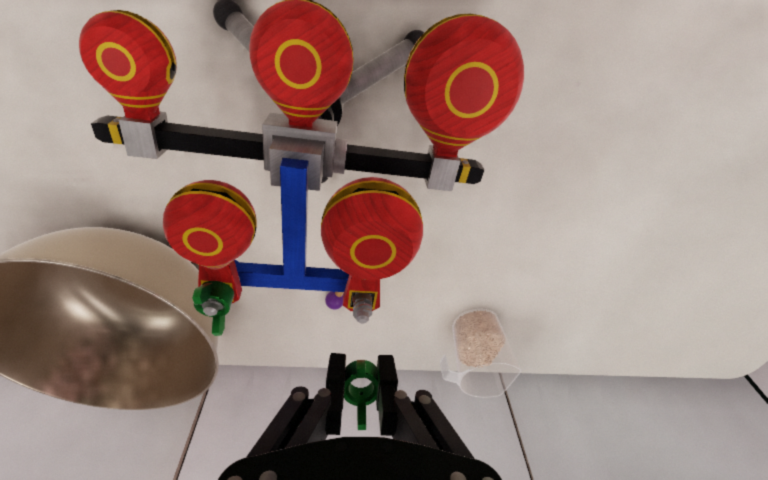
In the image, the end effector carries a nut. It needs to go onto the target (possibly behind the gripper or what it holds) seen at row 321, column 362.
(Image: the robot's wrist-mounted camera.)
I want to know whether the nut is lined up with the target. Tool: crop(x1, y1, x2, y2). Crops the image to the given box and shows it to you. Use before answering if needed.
crop(260, 290, 430, 460)
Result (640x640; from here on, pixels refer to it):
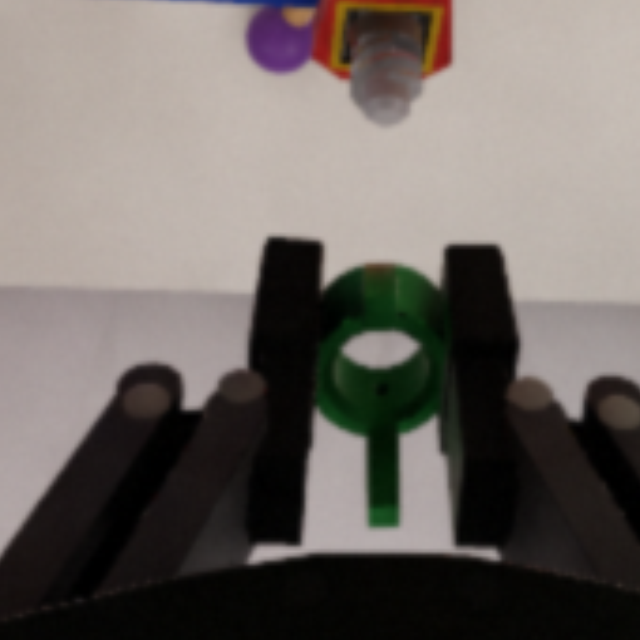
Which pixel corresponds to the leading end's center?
(379, 322)
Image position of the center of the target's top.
(386, 118)
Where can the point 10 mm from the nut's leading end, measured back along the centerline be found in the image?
(381, 371)
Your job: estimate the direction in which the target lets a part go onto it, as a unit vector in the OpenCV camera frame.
[-0.03, -0.63, 0.78]
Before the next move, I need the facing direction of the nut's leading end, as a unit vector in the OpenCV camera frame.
[-0.07, -0.26, 0.96]
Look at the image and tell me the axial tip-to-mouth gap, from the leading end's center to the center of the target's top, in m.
0.0315 m
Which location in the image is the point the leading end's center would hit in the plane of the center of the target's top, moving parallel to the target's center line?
(384, 126)
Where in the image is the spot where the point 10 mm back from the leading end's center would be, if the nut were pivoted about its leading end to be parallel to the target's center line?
(378, 395)
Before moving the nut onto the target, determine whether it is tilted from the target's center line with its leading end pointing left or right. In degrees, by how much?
left, 2°
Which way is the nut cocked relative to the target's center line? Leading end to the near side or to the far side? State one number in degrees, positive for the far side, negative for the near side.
24
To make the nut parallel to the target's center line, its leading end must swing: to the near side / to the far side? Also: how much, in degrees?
near side, 24°
